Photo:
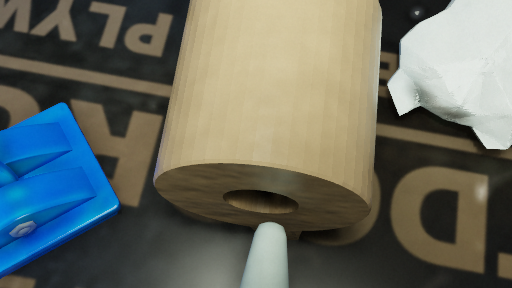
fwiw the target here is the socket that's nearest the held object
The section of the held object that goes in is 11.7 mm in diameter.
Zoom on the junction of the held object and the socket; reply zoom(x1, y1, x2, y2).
zoom(180, 108, 360, 288)
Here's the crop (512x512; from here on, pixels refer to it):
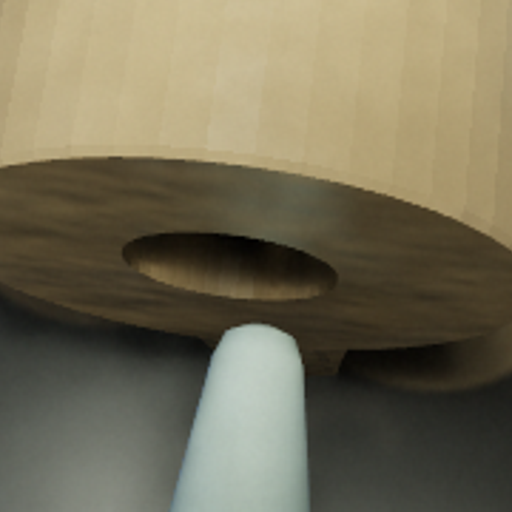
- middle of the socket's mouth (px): (229, 267)
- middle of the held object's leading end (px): (261, 328)
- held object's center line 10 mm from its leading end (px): (245, 466)
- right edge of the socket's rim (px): (339, 281)
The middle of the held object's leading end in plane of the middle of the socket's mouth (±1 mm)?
no
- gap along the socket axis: 3.4 mm
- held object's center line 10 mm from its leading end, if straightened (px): (244, 466)
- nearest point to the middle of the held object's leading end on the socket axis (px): (223, 313)
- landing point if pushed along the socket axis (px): (266, 283)
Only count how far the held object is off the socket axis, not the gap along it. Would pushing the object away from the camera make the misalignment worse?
Yes
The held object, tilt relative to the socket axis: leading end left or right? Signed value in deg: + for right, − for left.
-1
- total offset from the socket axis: 4.0 mm
